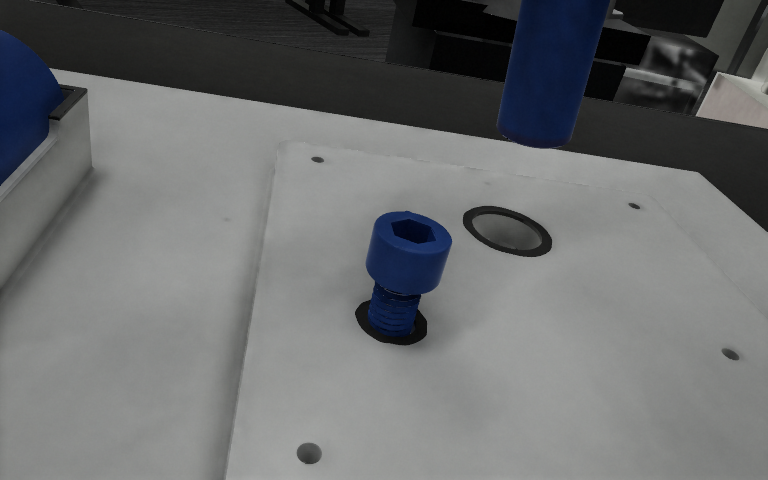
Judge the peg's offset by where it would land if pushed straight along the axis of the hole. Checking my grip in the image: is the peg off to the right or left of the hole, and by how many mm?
Left, 2 mm
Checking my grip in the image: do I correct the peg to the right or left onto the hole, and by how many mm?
Right, 2 mm
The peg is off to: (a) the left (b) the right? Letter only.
a
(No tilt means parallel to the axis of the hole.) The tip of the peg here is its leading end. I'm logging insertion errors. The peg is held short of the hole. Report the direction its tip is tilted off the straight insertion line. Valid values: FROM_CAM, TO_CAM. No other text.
FROM_CAM
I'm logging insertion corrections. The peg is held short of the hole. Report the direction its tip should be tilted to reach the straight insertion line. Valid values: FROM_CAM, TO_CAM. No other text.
TO_CAM
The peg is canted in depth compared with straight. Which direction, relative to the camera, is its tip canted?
Away from the camera
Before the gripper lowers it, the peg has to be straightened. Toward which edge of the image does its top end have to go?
Right
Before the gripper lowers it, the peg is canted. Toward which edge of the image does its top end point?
Left
